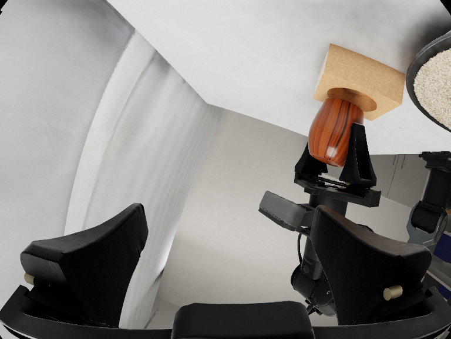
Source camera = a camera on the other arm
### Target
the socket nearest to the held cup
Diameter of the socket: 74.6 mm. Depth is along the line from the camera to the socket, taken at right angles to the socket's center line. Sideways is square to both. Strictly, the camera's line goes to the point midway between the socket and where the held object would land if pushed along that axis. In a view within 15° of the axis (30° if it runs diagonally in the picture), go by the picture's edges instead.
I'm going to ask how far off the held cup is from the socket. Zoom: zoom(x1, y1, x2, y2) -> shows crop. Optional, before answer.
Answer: zoom(290, 40, 430, 180)
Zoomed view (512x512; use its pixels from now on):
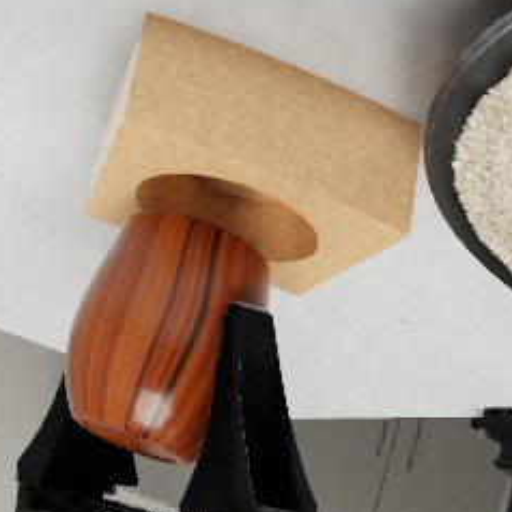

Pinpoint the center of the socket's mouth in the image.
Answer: [226, 220]

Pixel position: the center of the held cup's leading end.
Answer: [197, 251]

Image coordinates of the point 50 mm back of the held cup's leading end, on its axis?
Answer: [159, 365]

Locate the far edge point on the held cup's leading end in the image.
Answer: [191, 278]

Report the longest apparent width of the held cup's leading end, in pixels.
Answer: 159 px

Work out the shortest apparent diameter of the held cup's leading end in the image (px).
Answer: 60 px

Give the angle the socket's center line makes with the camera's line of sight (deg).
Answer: 68°

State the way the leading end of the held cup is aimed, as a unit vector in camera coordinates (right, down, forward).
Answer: [0.39, -0.92, -0.06]

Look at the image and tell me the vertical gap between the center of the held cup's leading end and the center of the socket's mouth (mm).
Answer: 11 mm

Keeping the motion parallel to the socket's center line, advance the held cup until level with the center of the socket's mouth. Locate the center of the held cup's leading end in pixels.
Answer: [203, 226]

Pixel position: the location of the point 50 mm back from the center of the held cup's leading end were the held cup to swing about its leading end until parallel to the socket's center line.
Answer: [165, 369]

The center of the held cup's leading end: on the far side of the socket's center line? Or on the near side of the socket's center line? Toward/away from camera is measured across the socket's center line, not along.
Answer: Far side

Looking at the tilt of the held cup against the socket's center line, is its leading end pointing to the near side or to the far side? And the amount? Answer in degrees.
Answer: Far side, 4°

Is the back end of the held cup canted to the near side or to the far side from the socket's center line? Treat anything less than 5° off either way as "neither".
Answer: neither

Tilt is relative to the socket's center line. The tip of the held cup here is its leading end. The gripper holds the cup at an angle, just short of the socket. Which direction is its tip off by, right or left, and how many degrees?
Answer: Right, 3 degrees

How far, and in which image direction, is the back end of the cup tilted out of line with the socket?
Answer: 3° to the left
